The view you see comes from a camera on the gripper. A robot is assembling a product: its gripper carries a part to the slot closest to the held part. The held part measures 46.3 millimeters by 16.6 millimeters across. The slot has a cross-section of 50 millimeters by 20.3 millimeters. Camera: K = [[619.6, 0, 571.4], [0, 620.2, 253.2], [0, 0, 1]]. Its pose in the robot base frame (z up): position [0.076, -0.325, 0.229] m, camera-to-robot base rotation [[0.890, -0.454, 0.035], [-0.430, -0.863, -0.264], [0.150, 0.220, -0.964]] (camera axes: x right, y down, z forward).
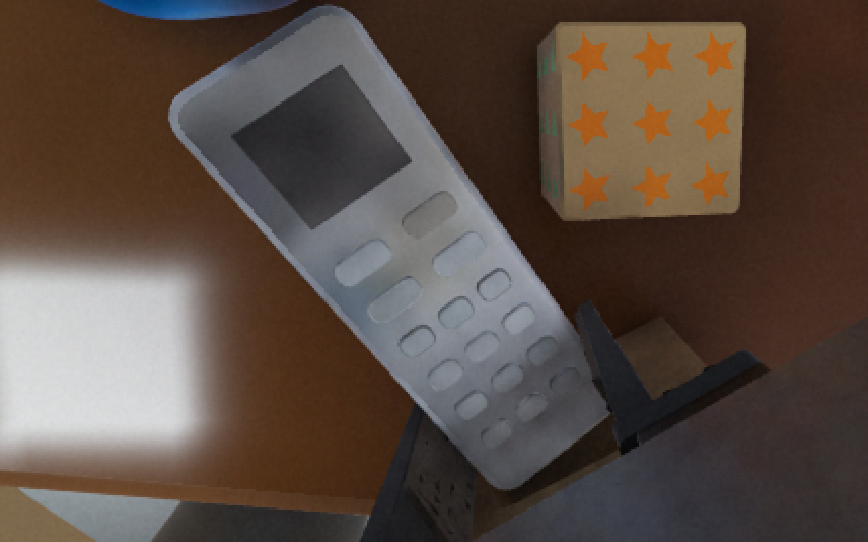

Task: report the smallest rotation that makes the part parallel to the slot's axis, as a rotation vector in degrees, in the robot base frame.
[-11, 0, -6]
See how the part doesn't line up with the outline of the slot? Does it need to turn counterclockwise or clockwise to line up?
clockwise
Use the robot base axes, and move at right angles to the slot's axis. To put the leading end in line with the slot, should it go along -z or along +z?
+z
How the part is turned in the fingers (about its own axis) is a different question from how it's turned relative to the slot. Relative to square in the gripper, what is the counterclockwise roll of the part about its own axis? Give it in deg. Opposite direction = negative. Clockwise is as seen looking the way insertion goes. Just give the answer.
11.7
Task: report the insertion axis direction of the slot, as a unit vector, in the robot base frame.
[0.00, -1.00, 0.00]
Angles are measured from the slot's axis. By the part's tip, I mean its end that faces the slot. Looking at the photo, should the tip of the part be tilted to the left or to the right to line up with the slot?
To the left.
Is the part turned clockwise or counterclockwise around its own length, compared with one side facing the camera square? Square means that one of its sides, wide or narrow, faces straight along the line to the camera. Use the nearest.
Clockwise
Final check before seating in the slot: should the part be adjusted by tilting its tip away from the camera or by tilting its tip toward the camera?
It should be adjusted by tilting its tip 10.3° toward the camera.
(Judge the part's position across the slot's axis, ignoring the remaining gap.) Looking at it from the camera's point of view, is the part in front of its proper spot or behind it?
behind
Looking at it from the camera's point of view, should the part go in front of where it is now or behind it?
front
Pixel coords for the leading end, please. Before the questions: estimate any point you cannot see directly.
(559, 439)
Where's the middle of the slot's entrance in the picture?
(565, 456)
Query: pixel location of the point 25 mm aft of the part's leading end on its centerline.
(517, 386)
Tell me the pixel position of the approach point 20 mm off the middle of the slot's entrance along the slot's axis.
(535, 403)
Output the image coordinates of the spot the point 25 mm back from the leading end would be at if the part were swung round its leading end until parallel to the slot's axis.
(522, 374)
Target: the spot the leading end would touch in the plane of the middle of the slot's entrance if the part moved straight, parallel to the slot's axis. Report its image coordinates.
(564, 448)
